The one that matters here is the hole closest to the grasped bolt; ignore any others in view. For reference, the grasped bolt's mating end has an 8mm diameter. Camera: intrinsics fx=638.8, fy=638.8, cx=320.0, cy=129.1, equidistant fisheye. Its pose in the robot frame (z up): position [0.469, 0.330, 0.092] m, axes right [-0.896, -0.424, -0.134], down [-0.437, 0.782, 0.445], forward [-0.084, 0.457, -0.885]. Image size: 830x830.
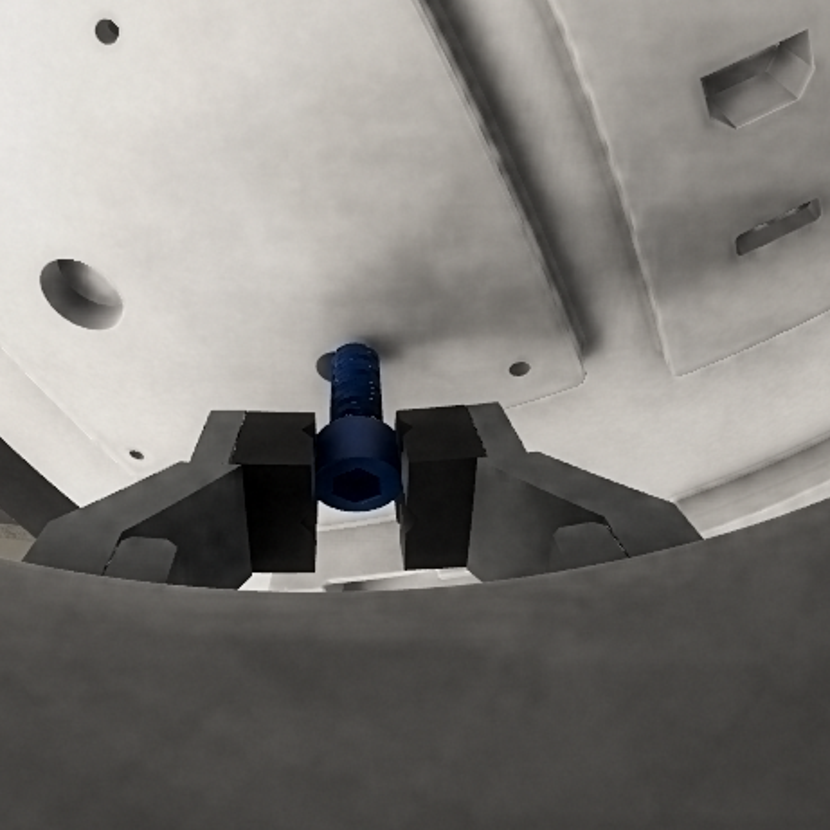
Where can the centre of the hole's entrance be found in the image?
(341,368)

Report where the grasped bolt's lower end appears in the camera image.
(355,359)

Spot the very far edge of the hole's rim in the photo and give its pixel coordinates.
(339,384)

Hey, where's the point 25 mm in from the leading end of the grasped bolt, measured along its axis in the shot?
(356,469)

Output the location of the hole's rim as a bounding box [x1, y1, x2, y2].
[316, 351, 366, 384]

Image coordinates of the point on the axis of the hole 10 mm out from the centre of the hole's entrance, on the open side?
(334,411)

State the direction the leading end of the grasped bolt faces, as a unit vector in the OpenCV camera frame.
[0.03, -0.32, 0.95]

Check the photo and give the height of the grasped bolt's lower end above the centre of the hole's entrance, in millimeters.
2.6 mm

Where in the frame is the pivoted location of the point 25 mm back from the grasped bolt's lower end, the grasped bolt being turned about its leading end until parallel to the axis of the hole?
(338,482)

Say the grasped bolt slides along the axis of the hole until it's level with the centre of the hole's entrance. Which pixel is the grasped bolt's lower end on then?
(356,348)

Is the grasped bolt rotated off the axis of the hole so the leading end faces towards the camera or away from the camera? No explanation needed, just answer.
Away

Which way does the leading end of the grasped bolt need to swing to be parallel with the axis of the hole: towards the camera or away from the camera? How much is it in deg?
Towards, 8.6°

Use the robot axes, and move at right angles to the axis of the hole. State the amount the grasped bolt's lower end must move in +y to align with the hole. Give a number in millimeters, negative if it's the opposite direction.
6.2

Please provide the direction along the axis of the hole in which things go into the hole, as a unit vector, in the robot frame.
[0.00, 0.00, -1.00]

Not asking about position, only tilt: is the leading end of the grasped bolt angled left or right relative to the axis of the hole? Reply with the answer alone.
Left

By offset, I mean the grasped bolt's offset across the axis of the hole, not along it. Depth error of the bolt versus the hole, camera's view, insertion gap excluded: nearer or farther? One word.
nearer

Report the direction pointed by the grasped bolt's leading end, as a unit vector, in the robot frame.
[0.03, 0.17, -0.98]

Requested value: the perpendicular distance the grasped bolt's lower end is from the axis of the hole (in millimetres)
6.2 mm
